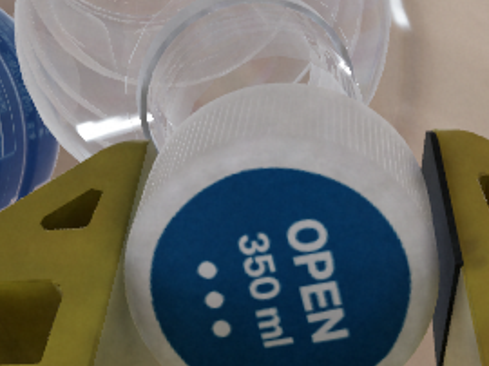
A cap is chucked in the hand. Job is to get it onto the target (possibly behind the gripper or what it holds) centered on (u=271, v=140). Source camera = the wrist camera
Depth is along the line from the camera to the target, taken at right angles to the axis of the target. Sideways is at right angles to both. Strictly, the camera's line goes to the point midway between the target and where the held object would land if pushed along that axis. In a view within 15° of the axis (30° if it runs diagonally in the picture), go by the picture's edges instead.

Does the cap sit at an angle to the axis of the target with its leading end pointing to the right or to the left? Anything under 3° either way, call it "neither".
Right
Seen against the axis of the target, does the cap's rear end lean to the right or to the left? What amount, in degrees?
13° left
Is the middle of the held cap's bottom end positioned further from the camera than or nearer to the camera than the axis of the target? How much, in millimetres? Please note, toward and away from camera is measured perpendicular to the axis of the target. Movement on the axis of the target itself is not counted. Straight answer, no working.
1 mm nearer
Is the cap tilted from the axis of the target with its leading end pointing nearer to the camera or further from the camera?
Further
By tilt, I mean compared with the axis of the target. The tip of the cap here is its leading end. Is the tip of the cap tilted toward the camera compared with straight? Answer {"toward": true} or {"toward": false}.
{"toward": false}
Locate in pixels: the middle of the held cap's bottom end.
(286, 216)
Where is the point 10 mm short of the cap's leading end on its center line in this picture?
(282, 262)
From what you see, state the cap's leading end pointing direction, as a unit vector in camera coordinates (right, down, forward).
[0.01, -0.29, 0.96]
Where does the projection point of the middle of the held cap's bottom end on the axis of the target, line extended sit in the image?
(311, 214)
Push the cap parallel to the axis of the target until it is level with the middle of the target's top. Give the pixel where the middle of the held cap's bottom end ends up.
(249, 141)
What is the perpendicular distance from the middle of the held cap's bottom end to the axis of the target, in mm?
3
